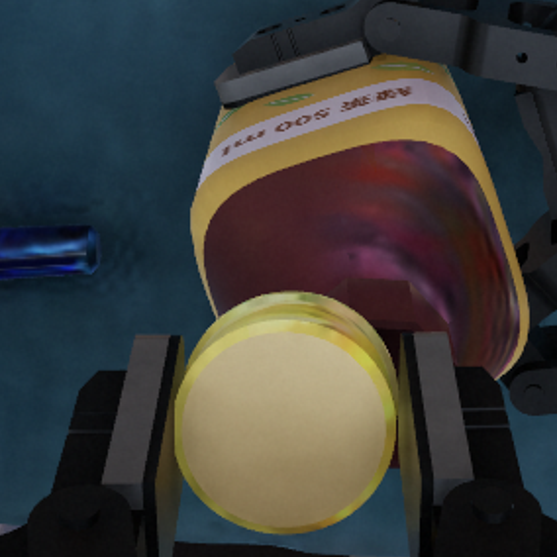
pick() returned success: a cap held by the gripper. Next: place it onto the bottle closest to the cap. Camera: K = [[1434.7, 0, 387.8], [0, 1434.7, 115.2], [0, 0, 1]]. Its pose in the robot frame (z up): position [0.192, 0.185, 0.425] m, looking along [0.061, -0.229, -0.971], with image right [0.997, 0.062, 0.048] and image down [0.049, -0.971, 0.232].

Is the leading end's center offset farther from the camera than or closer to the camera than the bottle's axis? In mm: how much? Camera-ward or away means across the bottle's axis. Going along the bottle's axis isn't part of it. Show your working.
Leading end at (290, 395), bottle at (377, 395)
Gap along the axis ≈ 9.2 mm
Pushed straight on, it lands at (291, 371)
Its miss has a component of 27.2 px closer to the camera
Scale that way ≈ 5.74 px/mm
Offset = 27.2 / 5.74 = 4.7 mm
=> closer, 4.7 mm
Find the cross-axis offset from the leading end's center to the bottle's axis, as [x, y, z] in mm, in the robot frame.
[14.0, -3.6, 0.0]
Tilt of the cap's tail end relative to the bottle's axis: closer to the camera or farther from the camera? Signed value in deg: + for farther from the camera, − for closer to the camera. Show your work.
Leading end at (290, 395)
20 mm back along its center line: (288, 425)
If it were straight, that would be at (288, 455)
The difference has a component of 27.7 px closer to the camera
At about 6.51 px/mm, that's 27.7 / 6.51 = 4.3 mm
Its tail end leans asin(4.3 / 20) = 12° that way, so its leading end points farther from the camera
=> -12
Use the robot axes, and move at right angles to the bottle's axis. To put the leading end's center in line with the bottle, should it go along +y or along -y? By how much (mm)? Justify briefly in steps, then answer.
Move right ≈ 13.7 mm, along [1.00, 0.08, 0.00]
Move farther from the camera ≈ 4.7 mm, along [0.08, -1.00, 0.00]
y: 13.7 × 0.08 + 4.7 × -1.0 = -3.6 mm
=> -y, 3.6 mm
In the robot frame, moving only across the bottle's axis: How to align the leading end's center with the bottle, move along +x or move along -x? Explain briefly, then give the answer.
Move right ≈ 13.7 mm, along [1.00, 0.08, 0.00]
Move farther from the camera ≈ 4.7 mm, along [0.08, -1.00, 0.00]
x: 13.7 × 1.0 + 4.7 × 0.08 = 14.1 mm
=> +x
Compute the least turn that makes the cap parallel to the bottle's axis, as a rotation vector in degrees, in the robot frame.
[12, 1, 0]
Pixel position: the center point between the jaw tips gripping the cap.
(291, 409)
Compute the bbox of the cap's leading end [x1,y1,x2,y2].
[183, 290, 397, 500]
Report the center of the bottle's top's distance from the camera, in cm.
23.8 cm
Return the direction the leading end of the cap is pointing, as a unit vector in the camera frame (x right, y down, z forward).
[-0.05, -0.02, 1.00]
